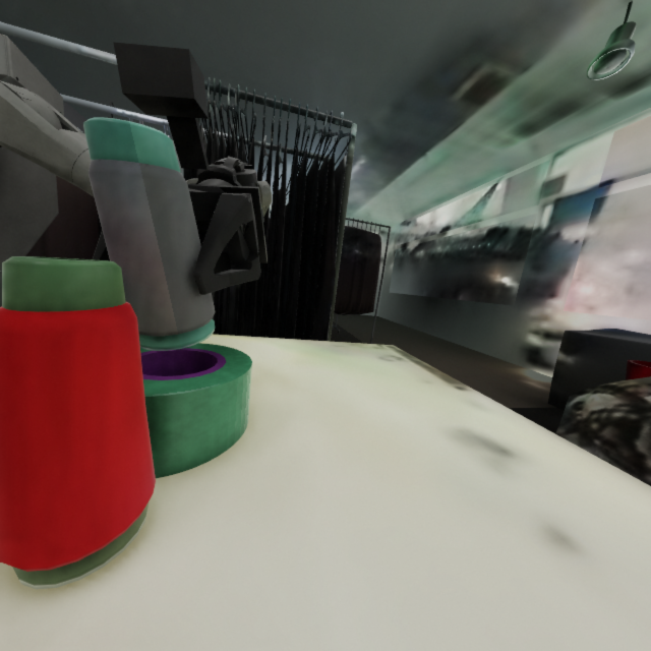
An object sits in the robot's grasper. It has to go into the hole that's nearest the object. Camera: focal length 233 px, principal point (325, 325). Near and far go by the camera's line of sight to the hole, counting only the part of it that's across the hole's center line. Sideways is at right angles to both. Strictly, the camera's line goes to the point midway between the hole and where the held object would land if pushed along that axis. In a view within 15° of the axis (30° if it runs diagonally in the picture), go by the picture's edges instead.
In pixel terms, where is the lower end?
(177, 332)
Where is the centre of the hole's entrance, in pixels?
(176, 361)
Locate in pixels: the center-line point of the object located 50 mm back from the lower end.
(158, 259)
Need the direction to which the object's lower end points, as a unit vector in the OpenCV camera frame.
[-0.05, 0.90, 0.43]
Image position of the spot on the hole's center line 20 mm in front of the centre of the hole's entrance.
(177, 334)
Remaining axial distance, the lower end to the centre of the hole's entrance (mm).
20.9 mm
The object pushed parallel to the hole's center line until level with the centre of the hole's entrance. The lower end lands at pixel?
(177, 361)
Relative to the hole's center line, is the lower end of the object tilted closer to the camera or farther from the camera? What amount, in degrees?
farther, 12 degrees
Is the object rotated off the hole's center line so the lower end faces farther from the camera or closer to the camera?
farther
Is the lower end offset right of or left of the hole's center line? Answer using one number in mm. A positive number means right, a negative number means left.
0.1
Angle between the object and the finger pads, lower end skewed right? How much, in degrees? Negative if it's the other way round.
-1
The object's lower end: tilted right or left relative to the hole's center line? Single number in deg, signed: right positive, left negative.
11
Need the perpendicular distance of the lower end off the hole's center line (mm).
0.1 mm
